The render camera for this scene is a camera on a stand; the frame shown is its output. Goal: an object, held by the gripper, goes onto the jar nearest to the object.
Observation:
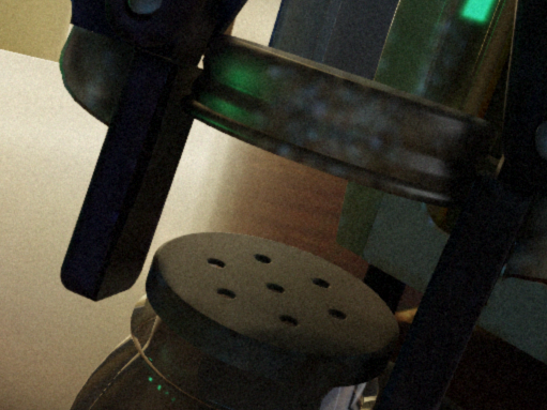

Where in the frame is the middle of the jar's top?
(277, 287)
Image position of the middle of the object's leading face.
(320, 154)
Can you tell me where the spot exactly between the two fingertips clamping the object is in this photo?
(238, 359)
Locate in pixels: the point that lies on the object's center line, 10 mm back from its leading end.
(344, 90)
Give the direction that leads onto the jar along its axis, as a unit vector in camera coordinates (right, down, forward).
[-0.21, 0.88, 0.42]
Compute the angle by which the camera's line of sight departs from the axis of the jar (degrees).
67.6°
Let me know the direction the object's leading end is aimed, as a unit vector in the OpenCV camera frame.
[-0.30, 0.92, 0.26]
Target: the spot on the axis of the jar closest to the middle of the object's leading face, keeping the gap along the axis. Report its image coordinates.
(322, 150)
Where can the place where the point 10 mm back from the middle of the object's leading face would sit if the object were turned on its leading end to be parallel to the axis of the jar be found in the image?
(340, 90)
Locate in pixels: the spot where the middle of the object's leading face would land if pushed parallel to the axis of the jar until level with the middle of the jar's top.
(274, 292)
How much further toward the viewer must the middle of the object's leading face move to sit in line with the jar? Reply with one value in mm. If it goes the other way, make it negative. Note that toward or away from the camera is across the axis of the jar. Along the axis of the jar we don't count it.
-2.5
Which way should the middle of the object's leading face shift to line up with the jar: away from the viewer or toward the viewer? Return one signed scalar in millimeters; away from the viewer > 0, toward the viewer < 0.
2.5
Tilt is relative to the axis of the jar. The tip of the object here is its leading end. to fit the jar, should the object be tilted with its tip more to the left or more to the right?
right
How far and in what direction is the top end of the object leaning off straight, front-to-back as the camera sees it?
10.5° away from the camera
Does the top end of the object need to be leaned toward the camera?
Yes
